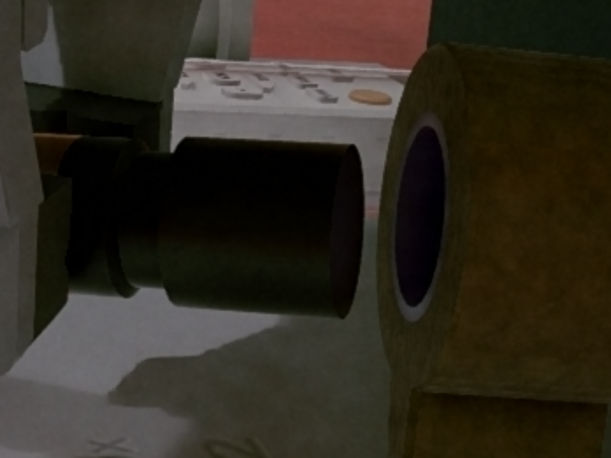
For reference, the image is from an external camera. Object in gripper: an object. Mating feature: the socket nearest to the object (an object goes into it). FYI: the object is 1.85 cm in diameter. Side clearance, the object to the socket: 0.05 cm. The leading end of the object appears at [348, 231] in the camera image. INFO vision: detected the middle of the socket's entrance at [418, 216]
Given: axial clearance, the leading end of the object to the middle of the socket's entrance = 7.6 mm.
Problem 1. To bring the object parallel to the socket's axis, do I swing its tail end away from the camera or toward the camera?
Toward
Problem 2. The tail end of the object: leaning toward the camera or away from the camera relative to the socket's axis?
Away
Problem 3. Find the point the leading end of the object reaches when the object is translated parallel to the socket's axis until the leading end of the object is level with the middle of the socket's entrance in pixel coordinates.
[417, 237]
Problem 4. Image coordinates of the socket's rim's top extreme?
[426, 125]
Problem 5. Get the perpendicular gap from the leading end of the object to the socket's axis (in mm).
2
